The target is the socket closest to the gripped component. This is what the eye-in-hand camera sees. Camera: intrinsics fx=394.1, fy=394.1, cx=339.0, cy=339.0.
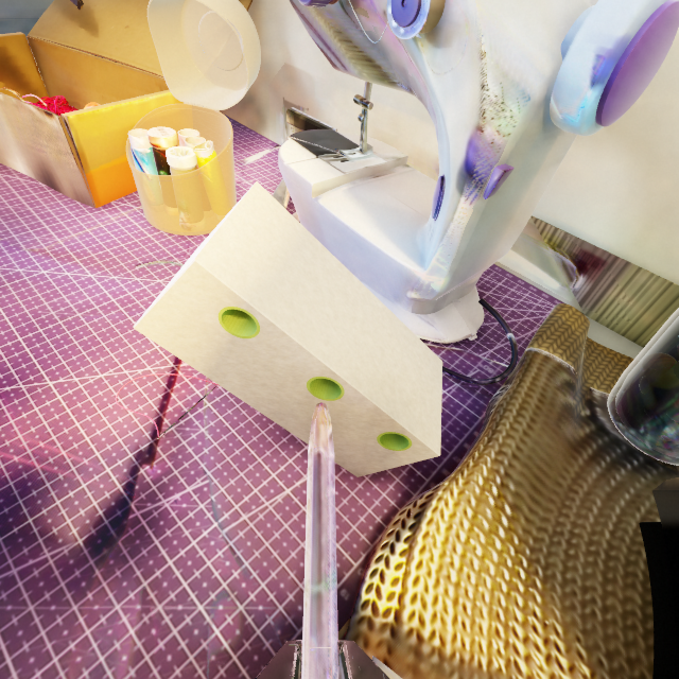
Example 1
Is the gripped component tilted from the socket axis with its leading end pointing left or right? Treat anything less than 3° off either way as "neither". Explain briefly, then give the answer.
Leading end at (321, 402)
50 mm back along its center line: (320, 570)
If it were straight, that would be at (276, 562)
The difference has a component of 45.2 px right
At about 3.92 px/mm, that's 45.2 / 3.92 = 11.5 mm
Its tail end leans asin(11.5 / 50) = 13° that way, so its leading end points left
=> left

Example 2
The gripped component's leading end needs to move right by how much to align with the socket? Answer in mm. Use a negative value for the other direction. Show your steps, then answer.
Leading end at (321, 402), socket at (325, 389)
Gap along the axis ≈ 5.9 mm
Pushed straight in, it lands at (325, 388)
Its miss has a component of 0.1 px left
Scale that way ≈ 2.86 px/mm
Offset = 0.1 / 2.86 = 0.0 mm
=> 0.0

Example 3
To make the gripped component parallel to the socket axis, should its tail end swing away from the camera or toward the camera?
toward

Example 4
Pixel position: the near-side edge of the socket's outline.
(328, 379)

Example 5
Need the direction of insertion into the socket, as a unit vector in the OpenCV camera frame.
[0.20, -0.70, 0.69]

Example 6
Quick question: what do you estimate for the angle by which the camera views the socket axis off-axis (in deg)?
54°

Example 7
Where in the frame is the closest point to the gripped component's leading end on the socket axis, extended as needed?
(321, 402)
